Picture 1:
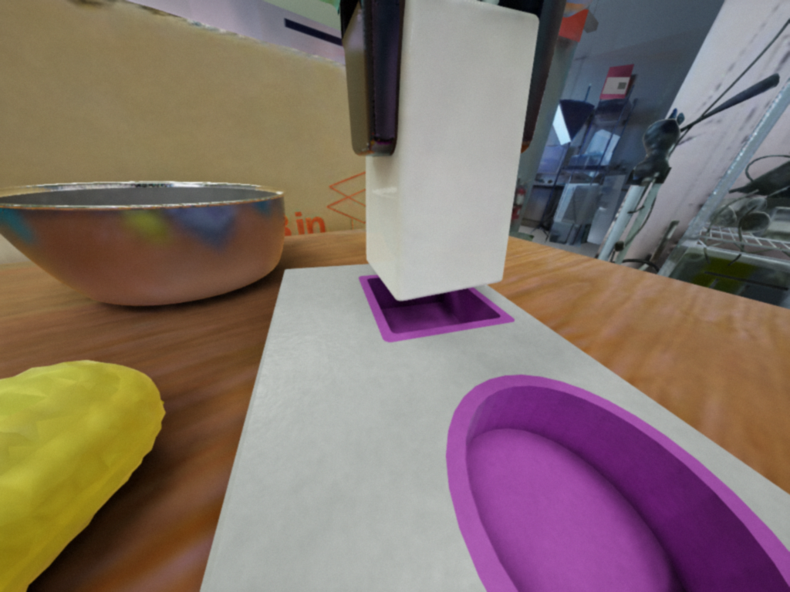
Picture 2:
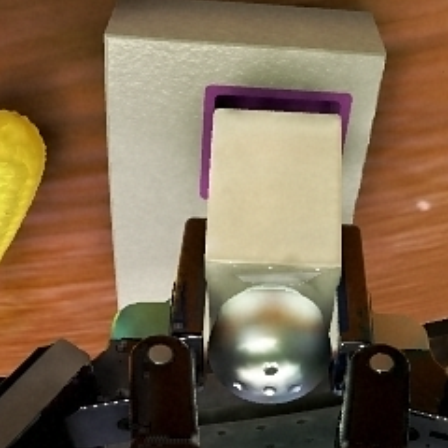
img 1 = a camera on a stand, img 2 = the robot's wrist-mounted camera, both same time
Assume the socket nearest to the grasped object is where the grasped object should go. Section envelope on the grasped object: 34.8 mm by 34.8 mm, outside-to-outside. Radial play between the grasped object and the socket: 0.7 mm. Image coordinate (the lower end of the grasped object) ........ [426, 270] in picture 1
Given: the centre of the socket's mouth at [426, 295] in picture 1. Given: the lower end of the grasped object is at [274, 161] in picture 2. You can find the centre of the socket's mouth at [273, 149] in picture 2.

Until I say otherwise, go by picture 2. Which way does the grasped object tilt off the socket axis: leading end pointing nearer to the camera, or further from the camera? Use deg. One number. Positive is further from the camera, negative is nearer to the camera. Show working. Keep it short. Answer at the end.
If it were straight, the grasped object would be seen about 38° from end-on
It's seen about 36° from end-on
Its back end leans 38 - 36 = 2° nearer to the camera, so its leading end points further from the camera
Answer: 2
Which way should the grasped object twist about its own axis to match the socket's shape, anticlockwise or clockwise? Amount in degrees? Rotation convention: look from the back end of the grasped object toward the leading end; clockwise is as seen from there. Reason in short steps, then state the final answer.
Across its leading end, its midline runs from [213, 158] to [335, 164]
Matched to the socket, that would run from [213, 155] to [335, 166]
So it's rolled about 3° anticlockwise
Answer: clockwise, 3°
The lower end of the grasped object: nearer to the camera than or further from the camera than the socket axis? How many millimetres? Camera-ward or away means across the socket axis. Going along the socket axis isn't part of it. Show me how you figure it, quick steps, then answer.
Picture 2: leading end at [274, 161], socket at [273, 149]
Picture 1: leading end at [426, 270], socket at [426, 295]
Let g be the gap along the axis, d the offset away from picture 2's camera, and s the offset to the right in picture 2
s ≈ 0.3 mm
In picture 2 it looks 3.5 mm out along the axis: 0.6 g + 0.8 d = 3.5
In picture 1 it looks 8.7 mm out along the axis: 0.88 g - 0.38 d + 0.28 s = 8.7
Solving: g = 8.8 mm, d = -2.2 mm
Answer: nearer, 2.2 mm
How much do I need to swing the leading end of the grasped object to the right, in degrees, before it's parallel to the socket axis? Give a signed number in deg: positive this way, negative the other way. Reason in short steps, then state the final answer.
Leading end at [274, 161]
50 mm back along its center line: [271, 289]
If it were straight, that would be at [283, 292]
The difference has a component of 12.4 px to the left
At about 4.4 px/mm, that's 12.4 / 4.4 = 2.8 mm
Its back end leans asin(2.8 / 50) = 3° that way, so its leading end points to the right
Answer: -3
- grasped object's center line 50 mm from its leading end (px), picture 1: [438, 76]
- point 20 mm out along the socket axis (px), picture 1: [433, 239]
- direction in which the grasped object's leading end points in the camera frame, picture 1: [0.01, 0.87, 0.49]
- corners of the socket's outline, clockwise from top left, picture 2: [215, 94], [341, 101], [324, 197], [209, 192]
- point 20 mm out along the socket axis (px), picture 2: [275, 192]
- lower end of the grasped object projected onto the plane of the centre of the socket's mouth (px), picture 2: [273, 143]
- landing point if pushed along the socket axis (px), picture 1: [423, 292]
